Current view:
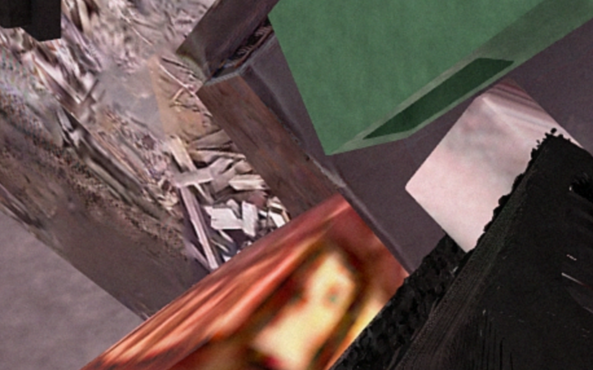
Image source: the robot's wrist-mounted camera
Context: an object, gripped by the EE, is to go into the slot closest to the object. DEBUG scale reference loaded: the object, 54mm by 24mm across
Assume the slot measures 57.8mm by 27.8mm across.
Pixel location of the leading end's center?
x=453, y=134

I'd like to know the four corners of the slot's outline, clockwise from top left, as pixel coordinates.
x=360, y=140, x=478, y=57, x=516, y=61, x=410, y=130

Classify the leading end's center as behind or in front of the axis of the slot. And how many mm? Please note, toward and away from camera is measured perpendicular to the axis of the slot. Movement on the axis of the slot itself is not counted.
In front, 0.7 mm

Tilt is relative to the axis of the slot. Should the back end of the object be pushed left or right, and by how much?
Left, 18.8°

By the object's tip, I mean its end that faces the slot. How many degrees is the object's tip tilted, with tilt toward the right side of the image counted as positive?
-18.8°

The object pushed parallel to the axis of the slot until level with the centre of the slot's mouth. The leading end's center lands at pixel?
x=437, y=100

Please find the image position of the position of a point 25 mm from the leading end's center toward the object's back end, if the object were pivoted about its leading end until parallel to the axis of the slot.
x=483, y=198

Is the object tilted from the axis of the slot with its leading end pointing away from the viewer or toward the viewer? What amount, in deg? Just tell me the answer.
Toward, 0.5°

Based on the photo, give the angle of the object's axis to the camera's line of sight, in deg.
83.0°

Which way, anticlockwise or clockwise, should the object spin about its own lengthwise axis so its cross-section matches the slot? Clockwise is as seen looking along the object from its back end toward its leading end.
Clockwise

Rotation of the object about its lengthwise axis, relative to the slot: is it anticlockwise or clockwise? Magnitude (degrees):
Anticlockwise, 10.8°

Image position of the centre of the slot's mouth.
x=437, y=101
